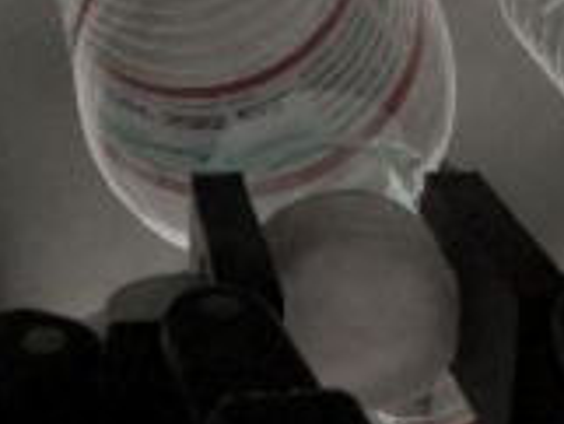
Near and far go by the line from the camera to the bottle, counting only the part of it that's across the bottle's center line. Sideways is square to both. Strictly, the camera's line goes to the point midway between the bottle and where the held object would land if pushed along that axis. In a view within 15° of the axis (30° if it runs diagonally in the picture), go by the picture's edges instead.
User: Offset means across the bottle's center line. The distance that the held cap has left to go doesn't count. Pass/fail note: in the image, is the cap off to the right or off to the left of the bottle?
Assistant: Off to the left
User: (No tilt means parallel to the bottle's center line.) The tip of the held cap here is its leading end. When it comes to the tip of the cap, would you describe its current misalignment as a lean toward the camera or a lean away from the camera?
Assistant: Away
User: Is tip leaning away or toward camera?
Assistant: away
